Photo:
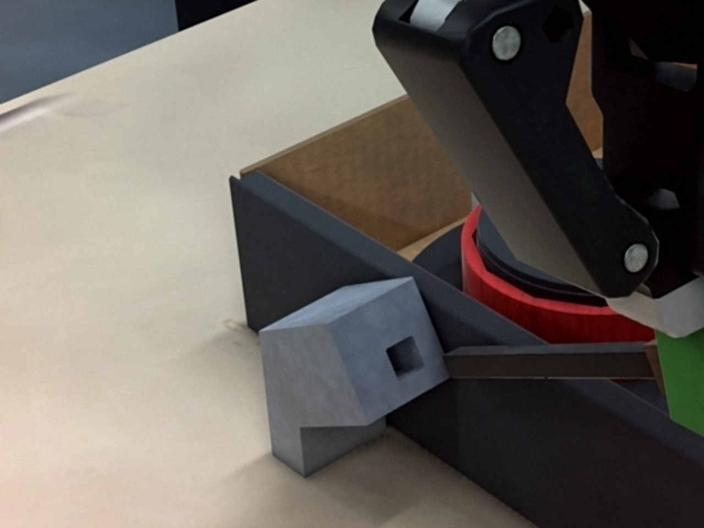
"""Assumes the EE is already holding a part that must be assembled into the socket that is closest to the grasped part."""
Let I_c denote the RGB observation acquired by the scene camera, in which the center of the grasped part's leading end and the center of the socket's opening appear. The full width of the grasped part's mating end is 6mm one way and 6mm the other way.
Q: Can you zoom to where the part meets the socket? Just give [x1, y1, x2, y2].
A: [340, 250, 550, 460]
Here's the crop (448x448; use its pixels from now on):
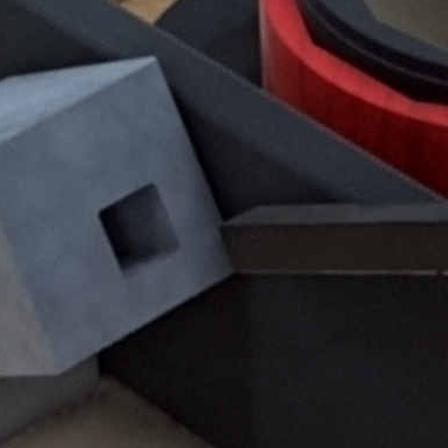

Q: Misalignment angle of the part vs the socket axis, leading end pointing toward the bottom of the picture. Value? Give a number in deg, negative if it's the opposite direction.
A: -1

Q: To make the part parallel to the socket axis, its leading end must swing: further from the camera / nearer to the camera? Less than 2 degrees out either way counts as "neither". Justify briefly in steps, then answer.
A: Leading end at (225, 239)
30 mm back along its center line: (341, 238)
If it were straight, that would be at (375, 228)
The difference has a component of 32.5 px nearer to the camera
At about 7.29 px/mm, that's 32.5 / 7.29 = 4.5 mm
Its back end leans asin(4.5 / 30) = 9° that way, so its leading end points further from the camera
So: nearer

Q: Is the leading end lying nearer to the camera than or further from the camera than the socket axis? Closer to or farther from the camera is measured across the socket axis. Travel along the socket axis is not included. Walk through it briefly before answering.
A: Leading end at (225, 239), socket at (139, 231)
Gap along the axis ≈ 15.3 mm
Pushed straight in, it lands at (154, 244)
Its miss has a component of 13.9 px further from the camera
Scale that way ≈ 6.94 px/mm
Offset = 13.9 / 6.94 = 2.0 mm
So: further

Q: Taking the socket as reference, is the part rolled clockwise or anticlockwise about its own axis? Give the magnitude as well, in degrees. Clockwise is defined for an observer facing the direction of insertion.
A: clockwise, 2 degrees

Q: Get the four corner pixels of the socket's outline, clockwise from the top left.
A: (96, 212), (154, 180), (182, 249), (125, 282)

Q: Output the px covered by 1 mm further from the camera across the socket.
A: 7.0

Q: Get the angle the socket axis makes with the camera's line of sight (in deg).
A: 33 degrees
